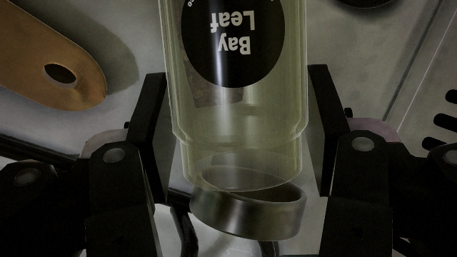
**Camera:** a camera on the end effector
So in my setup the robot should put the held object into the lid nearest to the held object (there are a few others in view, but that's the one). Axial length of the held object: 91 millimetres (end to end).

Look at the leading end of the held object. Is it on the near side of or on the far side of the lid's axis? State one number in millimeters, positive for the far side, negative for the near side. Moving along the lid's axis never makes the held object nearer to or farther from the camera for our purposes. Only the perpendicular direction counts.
-26.3
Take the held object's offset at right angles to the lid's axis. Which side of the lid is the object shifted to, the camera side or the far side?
The camera side, 26.3 mm.
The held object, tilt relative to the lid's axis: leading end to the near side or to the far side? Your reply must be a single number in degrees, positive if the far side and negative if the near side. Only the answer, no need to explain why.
8
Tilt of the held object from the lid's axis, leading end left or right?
right
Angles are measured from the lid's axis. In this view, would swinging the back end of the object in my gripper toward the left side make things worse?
Yes
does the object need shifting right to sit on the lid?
yes
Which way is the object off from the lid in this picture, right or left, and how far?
Left, 4.3 mm
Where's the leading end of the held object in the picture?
(242, 168)
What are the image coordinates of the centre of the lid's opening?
(251, 182)
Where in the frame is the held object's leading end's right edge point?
(302, 167)
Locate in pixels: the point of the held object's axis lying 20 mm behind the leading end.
(238, 107)
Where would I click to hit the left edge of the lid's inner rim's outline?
(202, 171)
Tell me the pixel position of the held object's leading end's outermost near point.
(238, 192)
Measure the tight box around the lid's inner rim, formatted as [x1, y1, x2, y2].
[201, 166, 301, 201]
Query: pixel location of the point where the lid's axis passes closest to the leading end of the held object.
(258, 154)
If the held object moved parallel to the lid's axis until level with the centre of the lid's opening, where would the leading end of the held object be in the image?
(235, 201)
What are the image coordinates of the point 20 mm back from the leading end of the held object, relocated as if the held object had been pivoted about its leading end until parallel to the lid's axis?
(255, 107)
